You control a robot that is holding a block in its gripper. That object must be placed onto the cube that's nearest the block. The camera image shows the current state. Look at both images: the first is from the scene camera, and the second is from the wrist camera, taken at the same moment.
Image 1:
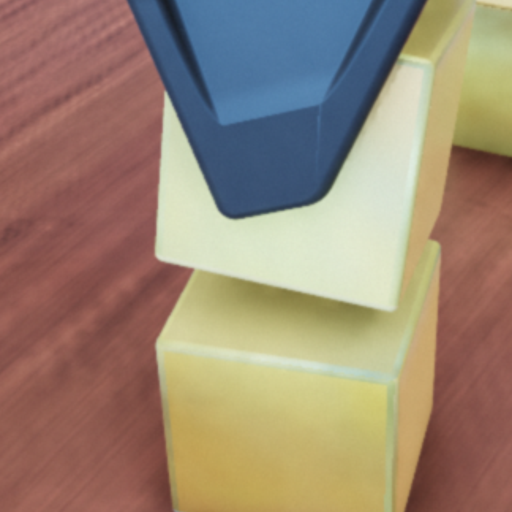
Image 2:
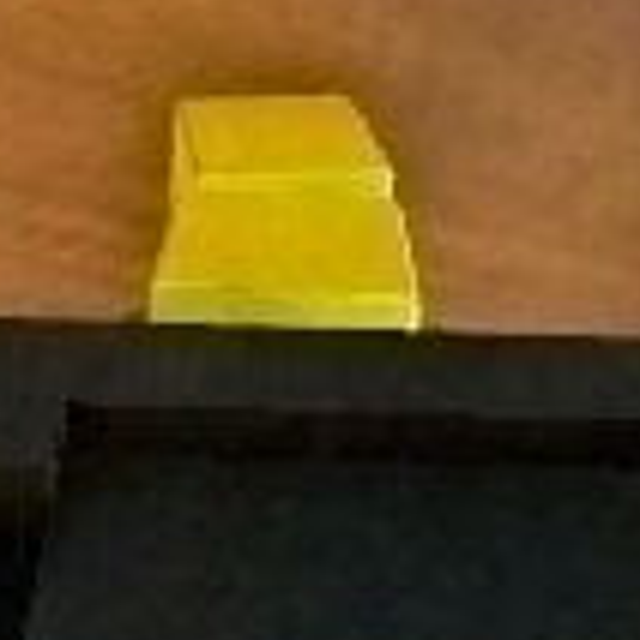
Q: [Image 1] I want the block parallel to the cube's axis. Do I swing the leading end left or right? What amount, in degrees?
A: right, 7°

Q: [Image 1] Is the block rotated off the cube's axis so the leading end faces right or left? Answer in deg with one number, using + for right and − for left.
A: -7

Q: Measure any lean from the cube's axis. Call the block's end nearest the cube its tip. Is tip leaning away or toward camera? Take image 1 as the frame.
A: toward

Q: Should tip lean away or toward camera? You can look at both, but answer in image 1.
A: away

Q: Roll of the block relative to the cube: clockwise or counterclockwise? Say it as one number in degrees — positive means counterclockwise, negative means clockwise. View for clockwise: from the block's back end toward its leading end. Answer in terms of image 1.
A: -1
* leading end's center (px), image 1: (305, 235)
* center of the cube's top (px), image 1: (305, 287)
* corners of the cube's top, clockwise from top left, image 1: (222, 207), (443, 237), (400, 381), (151, 343)
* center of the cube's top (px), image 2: (291, 273)
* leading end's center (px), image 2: (281, 300)
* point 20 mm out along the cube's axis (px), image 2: (322, 355)
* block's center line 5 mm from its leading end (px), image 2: (281, 317)
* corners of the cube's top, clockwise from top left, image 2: (192, 175), (396, 165), (387, 367), (184, 384)
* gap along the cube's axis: 6.0 mm
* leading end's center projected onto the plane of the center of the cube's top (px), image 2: (273, 277)
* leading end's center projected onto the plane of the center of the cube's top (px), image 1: (306, 275)

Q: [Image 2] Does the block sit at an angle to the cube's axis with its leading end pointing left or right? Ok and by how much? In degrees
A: right, 9°

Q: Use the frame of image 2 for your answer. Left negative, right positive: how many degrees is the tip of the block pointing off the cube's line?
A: 9°
